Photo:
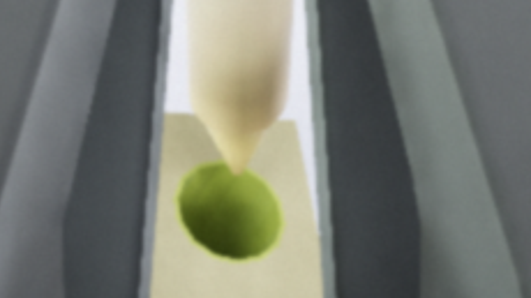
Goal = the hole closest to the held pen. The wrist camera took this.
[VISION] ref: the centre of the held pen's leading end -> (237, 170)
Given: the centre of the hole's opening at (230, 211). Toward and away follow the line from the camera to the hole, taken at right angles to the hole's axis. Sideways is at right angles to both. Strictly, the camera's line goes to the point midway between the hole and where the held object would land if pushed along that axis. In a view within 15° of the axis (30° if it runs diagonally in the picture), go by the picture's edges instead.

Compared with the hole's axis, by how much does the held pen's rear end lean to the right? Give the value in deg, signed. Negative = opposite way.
-18
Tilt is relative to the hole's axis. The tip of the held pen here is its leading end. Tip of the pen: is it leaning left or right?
Right.
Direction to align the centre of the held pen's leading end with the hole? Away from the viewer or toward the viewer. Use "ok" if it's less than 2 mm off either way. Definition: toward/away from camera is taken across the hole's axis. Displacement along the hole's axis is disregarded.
Toward
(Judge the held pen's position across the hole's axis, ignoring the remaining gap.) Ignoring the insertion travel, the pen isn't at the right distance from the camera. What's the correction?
Bring it closer to the camera.
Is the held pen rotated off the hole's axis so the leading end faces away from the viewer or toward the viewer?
Away
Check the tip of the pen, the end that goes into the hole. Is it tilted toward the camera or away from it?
Away from it
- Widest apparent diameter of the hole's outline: 107 px
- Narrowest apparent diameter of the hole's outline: 87 px
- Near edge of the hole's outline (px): (204, 248)
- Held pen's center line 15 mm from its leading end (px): (238, 83)
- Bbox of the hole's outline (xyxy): [178, 164, 280, 260]
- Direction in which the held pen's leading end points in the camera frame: [-0.09, 0.59, 0.80]
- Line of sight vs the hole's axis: 36°
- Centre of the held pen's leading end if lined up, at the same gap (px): (234, 205)
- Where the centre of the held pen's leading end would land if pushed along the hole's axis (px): (233, 176)
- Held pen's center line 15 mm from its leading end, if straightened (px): (293, 91)
